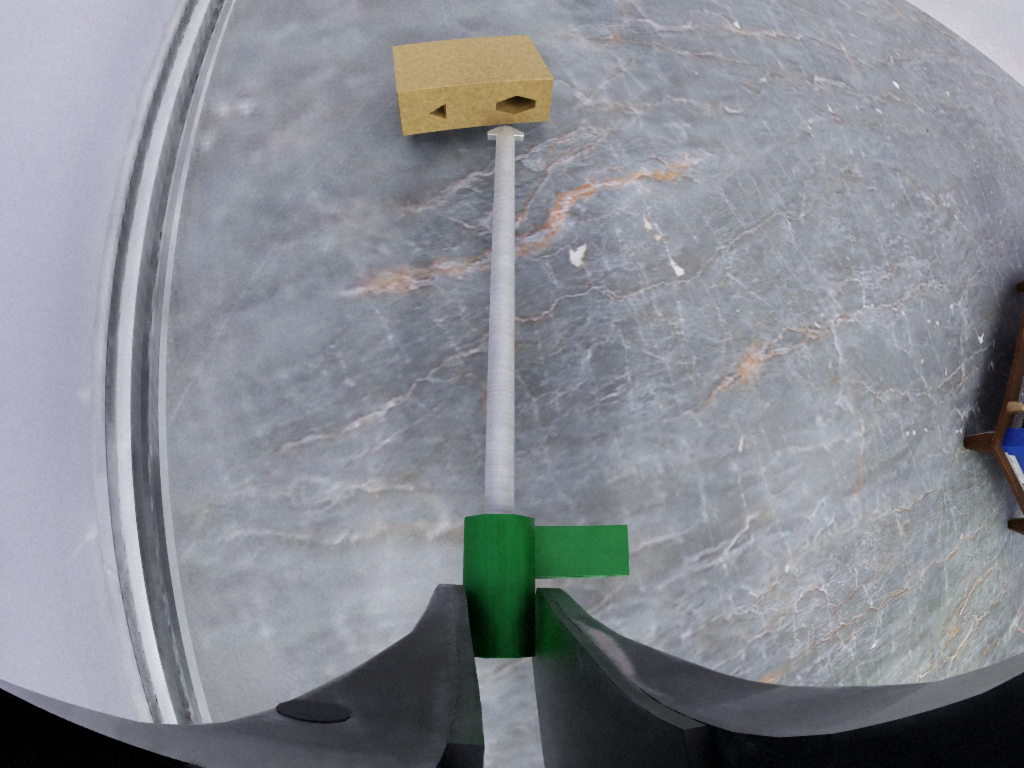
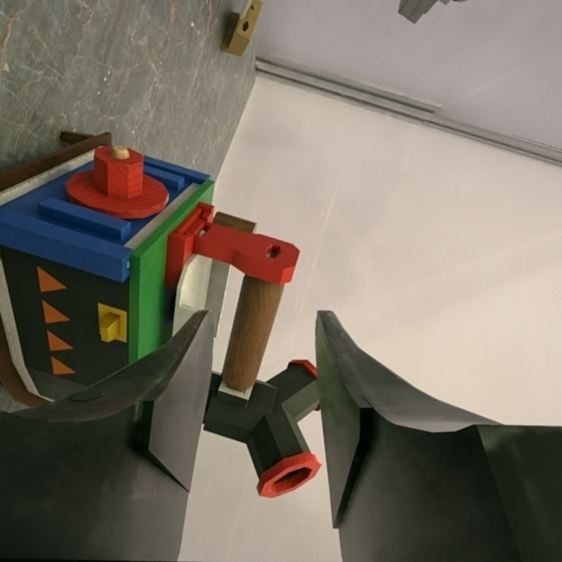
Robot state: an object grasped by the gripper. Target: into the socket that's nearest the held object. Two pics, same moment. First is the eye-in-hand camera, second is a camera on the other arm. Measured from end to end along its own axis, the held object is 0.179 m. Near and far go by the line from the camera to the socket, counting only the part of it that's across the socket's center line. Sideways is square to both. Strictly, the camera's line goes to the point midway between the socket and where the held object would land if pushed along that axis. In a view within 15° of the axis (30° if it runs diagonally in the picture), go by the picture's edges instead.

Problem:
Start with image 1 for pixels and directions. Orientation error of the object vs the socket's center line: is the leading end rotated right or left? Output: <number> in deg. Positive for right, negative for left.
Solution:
12
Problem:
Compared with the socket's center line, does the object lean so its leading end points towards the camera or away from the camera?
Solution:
Away
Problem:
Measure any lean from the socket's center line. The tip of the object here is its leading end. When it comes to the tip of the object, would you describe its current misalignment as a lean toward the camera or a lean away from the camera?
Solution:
Away
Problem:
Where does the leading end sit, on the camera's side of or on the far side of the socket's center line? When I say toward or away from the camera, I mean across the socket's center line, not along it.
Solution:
Far side
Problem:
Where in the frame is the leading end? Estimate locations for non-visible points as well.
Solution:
[505, 128]
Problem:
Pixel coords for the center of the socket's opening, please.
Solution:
[515, 105]
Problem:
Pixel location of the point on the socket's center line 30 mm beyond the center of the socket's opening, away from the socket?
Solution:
[534, 149]
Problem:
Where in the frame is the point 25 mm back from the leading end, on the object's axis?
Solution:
[504, 167]
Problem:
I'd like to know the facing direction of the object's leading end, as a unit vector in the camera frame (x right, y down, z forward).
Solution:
[0.00, -0.90, 0.44]
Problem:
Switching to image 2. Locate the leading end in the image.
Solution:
[240, 18]
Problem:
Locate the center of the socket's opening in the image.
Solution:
[245, 26]
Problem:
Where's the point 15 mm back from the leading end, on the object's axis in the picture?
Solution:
[244, 8]
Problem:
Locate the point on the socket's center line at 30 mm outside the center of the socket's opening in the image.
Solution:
[252, 11]
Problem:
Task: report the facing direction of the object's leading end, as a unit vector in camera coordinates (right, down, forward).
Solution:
[-0.44, 0.21, 0.87]
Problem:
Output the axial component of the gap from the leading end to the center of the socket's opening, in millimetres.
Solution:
3.0
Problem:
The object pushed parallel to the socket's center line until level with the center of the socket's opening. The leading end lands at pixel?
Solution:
[240, 19]
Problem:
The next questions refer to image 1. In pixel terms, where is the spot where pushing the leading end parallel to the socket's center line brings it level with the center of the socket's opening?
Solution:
[504, 124]
